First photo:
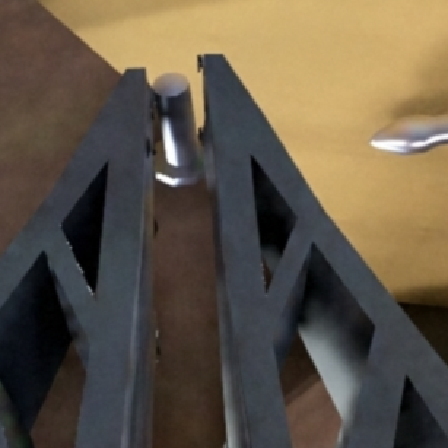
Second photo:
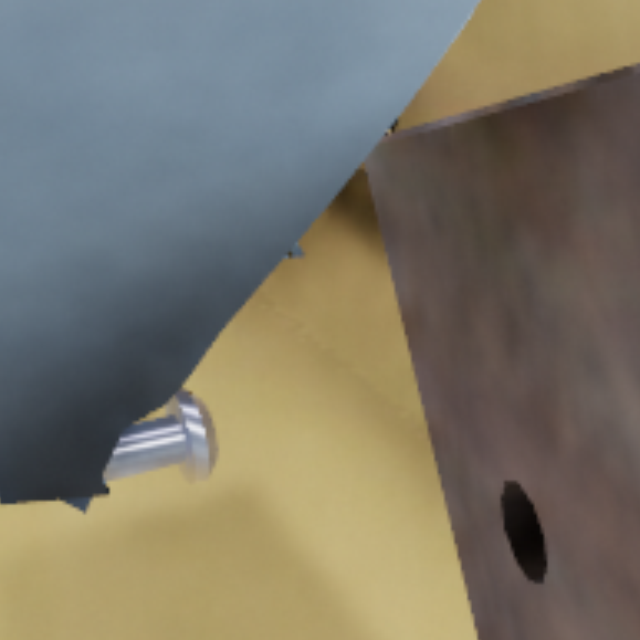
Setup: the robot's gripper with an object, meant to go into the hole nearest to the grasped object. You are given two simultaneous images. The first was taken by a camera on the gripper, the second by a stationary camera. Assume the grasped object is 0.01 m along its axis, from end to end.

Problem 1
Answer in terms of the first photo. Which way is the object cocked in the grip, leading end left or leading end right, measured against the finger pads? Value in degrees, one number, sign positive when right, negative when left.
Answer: 5

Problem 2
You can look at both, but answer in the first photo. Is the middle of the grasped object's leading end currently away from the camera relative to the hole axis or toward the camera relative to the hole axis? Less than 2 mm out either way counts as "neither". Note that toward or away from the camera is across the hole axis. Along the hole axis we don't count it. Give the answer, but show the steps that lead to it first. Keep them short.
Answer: The first photo: leading end at (185, 169), hole at (127, 230)
The second photo: leading end at (211, 430), hole at (523, 532)
Let g be the gap along the axis, d the offset away from the first photo's camera, and s the offset to the right in the first photo
s ≈ 6.3 mm
In the first photo it looks 3.5 mm out along the axis: 0.65 g + 0.76 d - 0.04 s = 3.5
In the second photo it looks 14.8 mm out along the axis: 0.94 g + 0.19 d + 0.27 s = 14.8
Solving: g = 15.6 mm, d = -8.4 mm
=> Toward

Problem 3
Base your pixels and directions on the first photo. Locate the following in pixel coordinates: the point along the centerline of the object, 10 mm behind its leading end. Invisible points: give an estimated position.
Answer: (169, 78)

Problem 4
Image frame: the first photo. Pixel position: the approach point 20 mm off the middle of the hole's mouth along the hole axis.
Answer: (88, 82)

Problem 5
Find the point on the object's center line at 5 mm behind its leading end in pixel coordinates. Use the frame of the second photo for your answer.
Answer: (121, 452)

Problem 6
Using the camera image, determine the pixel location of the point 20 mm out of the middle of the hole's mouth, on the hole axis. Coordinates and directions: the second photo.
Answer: (186, 636)

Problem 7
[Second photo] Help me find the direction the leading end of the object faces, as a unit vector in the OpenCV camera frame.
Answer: [0.86, -0.21, 0.46]

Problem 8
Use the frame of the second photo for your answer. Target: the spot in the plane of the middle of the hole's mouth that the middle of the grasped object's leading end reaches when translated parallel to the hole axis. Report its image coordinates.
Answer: (470, 360)

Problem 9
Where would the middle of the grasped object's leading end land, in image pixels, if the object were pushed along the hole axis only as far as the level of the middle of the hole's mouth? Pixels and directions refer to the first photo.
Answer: (205, 282)

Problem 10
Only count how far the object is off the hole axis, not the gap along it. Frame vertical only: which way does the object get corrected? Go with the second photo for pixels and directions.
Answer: Toward the bottom

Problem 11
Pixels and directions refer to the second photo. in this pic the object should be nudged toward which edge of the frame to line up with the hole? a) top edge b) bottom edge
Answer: b
